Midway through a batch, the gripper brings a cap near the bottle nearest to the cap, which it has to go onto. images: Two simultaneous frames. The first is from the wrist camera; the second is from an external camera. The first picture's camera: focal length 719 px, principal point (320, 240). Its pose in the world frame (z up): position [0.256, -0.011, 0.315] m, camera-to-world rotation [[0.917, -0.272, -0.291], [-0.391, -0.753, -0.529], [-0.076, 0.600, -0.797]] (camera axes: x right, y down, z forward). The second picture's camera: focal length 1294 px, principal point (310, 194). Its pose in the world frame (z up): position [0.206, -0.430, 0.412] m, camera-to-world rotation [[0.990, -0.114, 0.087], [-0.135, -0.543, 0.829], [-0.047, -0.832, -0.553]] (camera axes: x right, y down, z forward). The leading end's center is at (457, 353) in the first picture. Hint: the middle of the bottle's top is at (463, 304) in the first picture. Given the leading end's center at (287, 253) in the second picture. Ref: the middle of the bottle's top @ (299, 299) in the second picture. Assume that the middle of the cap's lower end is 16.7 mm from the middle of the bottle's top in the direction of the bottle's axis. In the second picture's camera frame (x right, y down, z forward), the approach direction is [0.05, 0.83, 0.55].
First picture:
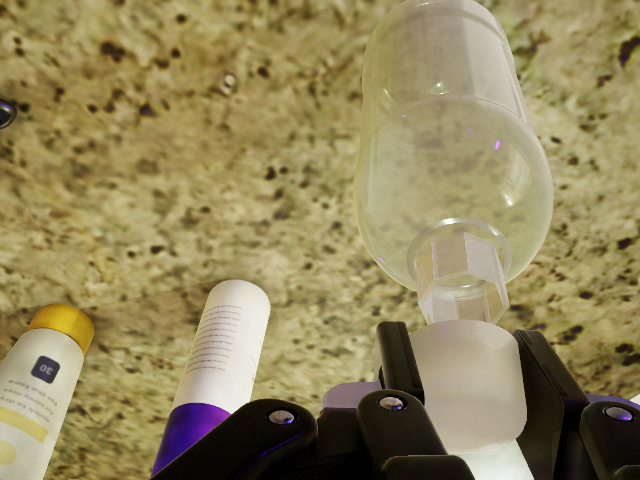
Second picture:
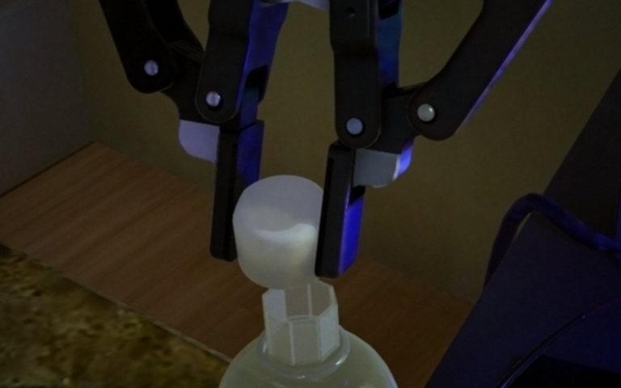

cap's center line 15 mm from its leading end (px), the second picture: (282, 216)
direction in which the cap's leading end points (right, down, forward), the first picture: [0.06, -0.75, 0.66]
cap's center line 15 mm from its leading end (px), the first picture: (462, 411)
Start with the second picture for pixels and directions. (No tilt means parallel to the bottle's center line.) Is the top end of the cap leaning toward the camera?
Yes
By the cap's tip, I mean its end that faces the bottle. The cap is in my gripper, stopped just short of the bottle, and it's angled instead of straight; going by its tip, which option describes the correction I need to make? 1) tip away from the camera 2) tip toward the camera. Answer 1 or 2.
2
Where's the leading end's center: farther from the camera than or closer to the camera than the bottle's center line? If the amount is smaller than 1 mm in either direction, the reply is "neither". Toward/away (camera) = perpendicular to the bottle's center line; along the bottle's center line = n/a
neither
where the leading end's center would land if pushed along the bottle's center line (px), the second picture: (290, 299)
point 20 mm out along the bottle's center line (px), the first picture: (470, 363)
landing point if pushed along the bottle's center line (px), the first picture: (452, 305)
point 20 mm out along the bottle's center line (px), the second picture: (295, 243)
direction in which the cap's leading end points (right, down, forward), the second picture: [0.08, 0.71, 0.70]
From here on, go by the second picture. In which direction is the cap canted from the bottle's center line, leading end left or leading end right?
right
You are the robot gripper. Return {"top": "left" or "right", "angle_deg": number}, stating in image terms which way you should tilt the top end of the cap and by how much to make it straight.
{"top": "right", "angle_deg": 3}
